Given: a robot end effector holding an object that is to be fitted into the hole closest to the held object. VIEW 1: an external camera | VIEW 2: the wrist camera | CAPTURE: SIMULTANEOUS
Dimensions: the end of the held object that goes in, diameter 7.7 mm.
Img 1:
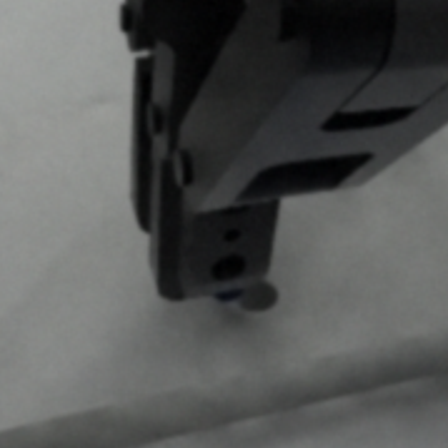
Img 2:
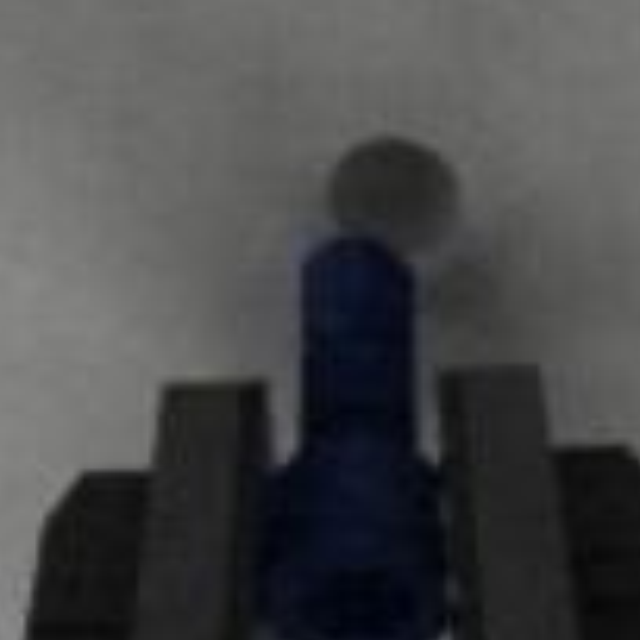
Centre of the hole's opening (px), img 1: (256,295)
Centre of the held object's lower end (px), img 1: (229,288)
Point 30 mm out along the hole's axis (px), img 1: (256,177)
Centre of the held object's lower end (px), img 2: (357,274)
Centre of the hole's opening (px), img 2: (394,199)
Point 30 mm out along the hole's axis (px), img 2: (344,499)
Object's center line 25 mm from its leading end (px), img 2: (358,585)
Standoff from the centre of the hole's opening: 0.1 cm
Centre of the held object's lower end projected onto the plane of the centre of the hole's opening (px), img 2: (359,263)
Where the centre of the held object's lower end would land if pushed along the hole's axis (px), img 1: (229,292)

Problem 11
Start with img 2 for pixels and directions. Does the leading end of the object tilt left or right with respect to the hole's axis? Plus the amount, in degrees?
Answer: Left, 8°

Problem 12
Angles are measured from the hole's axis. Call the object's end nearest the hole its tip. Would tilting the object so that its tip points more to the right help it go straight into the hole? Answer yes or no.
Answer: yes

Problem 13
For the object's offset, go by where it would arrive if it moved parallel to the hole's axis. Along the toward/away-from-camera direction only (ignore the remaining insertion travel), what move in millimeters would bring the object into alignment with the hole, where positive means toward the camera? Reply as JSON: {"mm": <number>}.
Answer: {"mm": 6}

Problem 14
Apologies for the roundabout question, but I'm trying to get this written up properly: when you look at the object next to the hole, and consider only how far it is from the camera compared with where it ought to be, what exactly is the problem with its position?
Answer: It's too far from the camera

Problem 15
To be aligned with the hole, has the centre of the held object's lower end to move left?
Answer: No

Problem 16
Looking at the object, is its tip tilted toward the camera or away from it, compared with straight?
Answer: toward

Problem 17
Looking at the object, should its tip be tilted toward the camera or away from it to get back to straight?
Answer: away

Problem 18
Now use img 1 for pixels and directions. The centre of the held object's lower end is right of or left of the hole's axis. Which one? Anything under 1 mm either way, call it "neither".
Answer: Left

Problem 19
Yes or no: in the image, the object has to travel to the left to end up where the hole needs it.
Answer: No
